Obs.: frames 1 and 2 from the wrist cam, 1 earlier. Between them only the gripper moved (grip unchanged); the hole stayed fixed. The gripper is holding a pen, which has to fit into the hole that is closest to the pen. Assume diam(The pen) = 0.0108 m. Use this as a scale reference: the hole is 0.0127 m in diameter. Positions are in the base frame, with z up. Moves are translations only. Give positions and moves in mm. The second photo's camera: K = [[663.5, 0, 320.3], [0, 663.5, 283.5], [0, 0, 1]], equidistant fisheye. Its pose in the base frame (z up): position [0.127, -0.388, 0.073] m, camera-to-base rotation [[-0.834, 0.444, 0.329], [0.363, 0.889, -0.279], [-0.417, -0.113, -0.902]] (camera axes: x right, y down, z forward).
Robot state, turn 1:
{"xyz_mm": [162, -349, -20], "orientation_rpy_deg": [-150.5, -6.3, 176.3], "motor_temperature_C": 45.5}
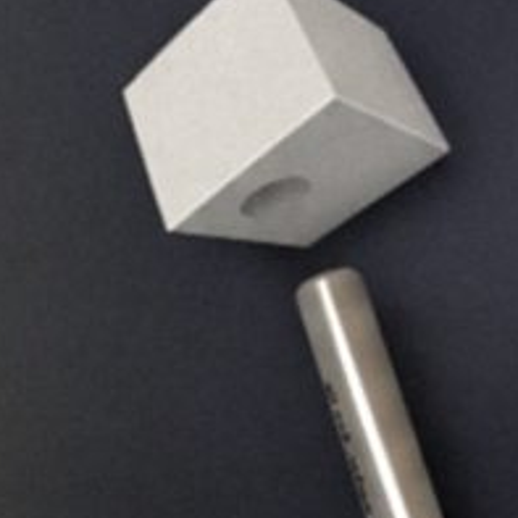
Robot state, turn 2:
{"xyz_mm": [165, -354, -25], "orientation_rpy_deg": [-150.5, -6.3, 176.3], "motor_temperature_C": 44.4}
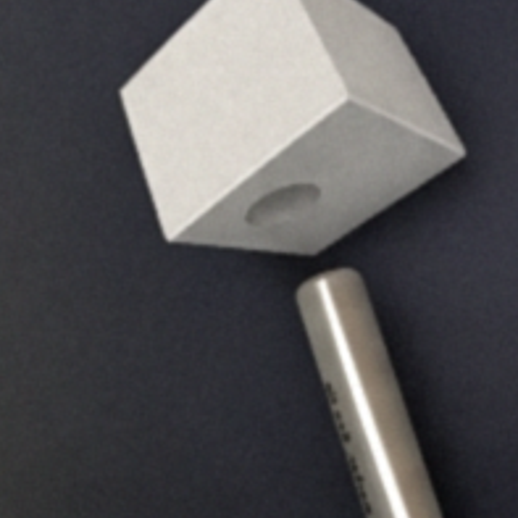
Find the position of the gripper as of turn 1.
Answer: [162, -349, -20]
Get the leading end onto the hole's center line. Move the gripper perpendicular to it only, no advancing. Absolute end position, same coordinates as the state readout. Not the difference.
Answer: [165, -354, -20]
